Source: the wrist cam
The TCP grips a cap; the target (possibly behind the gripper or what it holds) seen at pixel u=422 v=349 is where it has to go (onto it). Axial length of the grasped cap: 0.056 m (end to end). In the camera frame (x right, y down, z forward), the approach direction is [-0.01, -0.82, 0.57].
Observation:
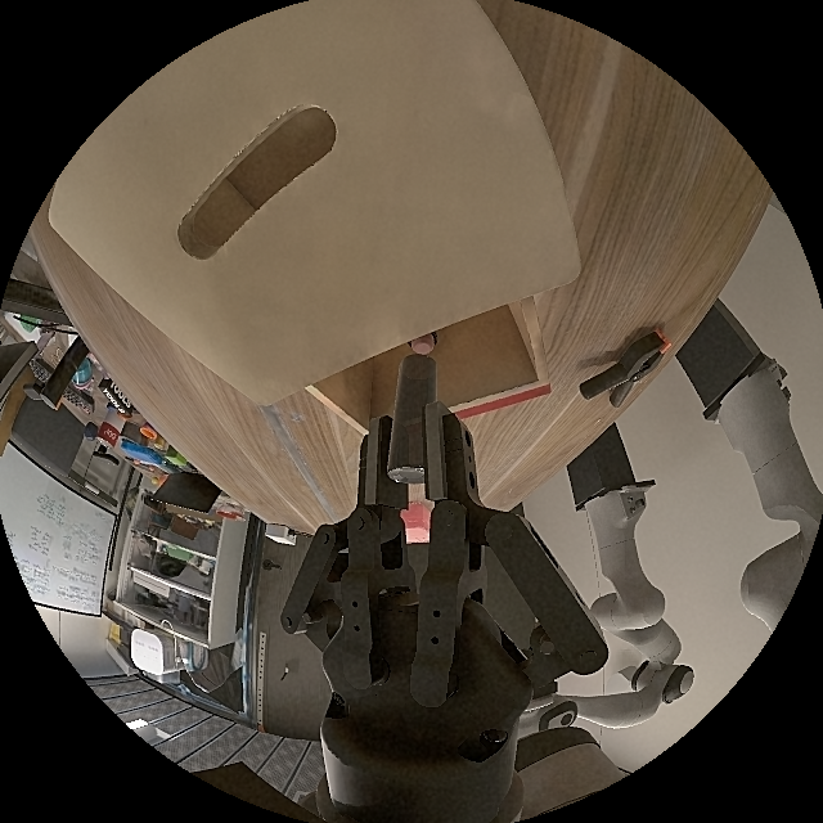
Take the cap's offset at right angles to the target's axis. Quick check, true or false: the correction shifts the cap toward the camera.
True
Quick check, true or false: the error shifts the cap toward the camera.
False
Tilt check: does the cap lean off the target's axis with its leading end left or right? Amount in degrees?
4 degrees right
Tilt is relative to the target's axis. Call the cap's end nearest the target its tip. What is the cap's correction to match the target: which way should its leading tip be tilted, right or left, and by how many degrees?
Left, 4 degrees
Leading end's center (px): [418, 367]
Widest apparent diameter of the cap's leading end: 38 px
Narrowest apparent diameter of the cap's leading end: 26 px
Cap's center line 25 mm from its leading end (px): [415, 409]
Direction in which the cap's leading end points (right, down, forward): [0.07, -0.82, 0.57]
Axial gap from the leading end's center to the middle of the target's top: 9.8 mm
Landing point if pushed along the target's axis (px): [418, 353]
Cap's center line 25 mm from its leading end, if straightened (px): [420, 409]
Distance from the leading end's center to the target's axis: 4.0 mm
